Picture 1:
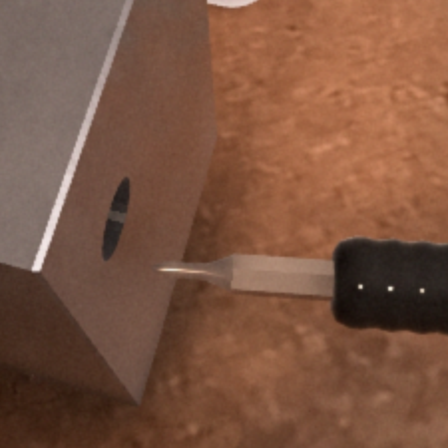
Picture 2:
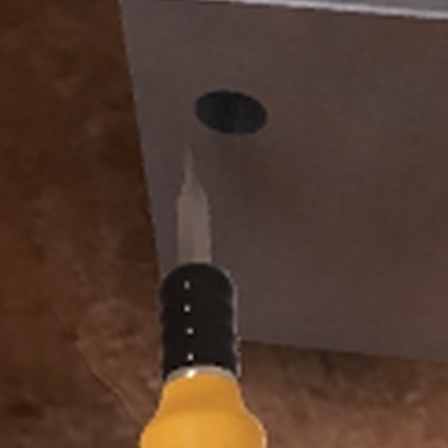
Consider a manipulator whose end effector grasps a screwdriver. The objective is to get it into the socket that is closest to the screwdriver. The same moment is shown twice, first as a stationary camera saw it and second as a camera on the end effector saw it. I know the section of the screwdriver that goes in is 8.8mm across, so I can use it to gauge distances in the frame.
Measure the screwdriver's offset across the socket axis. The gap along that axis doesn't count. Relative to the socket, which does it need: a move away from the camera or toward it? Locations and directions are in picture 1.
away
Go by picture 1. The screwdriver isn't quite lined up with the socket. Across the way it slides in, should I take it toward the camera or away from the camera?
away
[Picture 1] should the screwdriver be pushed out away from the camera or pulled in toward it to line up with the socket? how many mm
pushed out away from the camera, 2 mm
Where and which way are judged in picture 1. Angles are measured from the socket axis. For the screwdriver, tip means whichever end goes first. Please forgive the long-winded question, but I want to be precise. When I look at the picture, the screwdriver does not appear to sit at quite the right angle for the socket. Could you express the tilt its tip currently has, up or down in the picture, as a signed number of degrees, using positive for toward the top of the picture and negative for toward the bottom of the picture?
-11°
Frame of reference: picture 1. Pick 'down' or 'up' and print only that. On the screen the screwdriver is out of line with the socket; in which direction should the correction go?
up
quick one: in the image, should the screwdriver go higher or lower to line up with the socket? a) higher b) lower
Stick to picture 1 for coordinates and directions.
a
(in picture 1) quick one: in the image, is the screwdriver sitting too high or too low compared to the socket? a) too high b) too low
b
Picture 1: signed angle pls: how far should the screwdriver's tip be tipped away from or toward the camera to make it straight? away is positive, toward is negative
+4°
